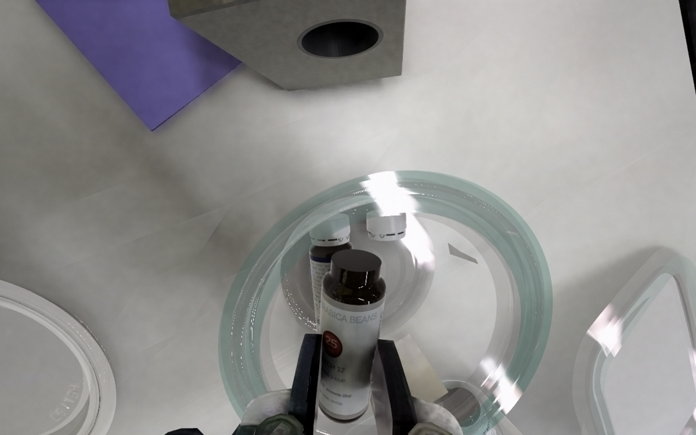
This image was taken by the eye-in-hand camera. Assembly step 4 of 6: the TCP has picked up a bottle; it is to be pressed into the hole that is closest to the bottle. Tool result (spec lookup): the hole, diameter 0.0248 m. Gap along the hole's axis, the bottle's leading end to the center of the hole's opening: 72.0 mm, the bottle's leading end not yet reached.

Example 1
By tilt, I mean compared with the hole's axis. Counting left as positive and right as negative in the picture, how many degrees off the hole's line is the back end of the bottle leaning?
8.3°

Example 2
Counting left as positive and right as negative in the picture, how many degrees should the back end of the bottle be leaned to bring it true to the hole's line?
-8.3°

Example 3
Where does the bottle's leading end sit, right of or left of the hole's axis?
Right

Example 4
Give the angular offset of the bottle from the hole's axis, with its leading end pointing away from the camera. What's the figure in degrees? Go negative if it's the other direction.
-5.9

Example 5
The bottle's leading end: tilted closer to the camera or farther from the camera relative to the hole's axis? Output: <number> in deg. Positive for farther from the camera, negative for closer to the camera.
-5.9

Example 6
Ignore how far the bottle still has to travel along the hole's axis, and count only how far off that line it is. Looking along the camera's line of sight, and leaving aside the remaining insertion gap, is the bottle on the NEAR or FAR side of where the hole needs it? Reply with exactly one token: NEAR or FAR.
NEAR

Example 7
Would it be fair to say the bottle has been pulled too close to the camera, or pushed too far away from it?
pulled
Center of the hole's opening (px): (339, 41)
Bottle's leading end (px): (356, 259)
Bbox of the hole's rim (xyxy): [301, 21, 378, 57]
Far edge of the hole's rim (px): (341, 56)
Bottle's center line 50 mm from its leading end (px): (345, 365)
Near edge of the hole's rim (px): (338, 22)
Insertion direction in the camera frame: [-0.07, -0.97, -0.24]
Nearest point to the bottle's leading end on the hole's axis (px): (353, 253)
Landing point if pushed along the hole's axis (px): (342, 30)
